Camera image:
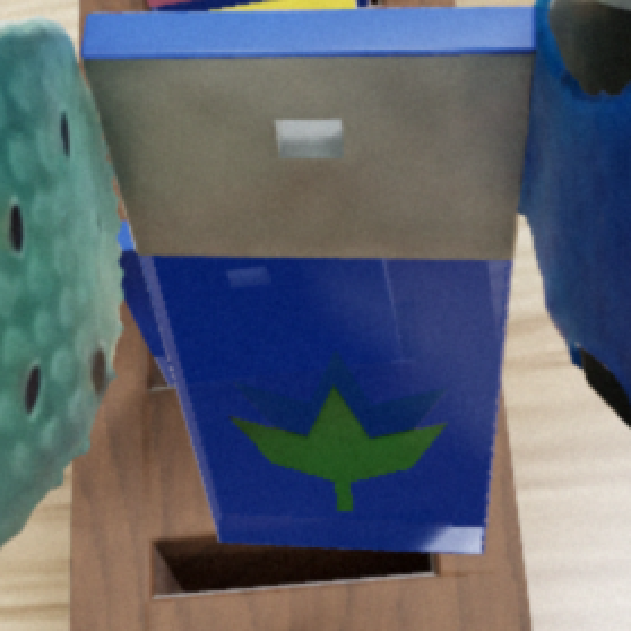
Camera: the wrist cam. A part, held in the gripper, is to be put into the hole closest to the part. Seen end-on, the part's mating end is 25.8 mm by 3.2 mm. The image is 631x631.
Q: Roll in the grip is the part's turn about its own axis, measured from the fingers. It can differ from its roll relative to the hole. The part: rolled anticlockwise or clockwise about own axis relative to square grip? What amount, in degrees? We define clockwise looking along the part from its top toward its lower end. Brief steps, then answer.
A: Across its lower end, its midline runs from (219, 528) to (484, 540)
Square in the fingers, that would run from (219, 543) to (483, 525)
So it's rolled about 7° clockwise
=> Clockwise, 7 degrees
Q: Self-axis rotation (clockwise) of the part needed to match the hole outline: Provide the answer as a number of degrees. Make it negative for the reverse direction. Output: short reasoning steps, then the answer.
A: Across its lower end, its midline runs from (219, 528) to (484, 540)
Matched to the hole, that would run from (219, 542) to (484, 527)
So it's rolled about 6° clockwise
=> -6
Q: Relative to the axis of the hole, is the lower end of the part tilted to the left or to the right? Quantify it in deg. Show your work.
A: Lower end at (350, 534)
50 mm back along its center line: (325, 266)
If it were straight, that would be at (264, 280)
The difference has a component of 62.1 px to the right
At about 14.09 px/mm, that's 62.1 / 14.09 = 4.4 mm
Its top leans asin(4.4 / 50) = 5° that way, so its lower end points to the left
=> Left, 5 degrees
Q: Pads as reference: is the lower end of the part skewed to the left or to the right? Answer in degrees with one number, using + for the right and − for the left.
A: -1
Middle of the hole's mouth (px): (288, 555)
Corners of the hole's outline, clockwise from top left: (149, 538), (429, 512), (435, 573), (149, 598)
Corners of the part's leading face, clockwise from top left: (220, 514), (485, 525), (484, 556), (218, 543)
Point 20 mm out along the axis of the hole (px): (253, 478)
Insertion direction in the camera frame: [0.25, 0.45, 0.86]
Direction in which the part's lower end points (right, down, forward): [0.16, 0.47, 0.87]
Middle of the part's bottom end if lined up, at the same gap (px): (281, 541)
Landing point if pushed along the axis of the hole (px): (355, 549)
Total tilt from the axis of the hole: 5 degrees
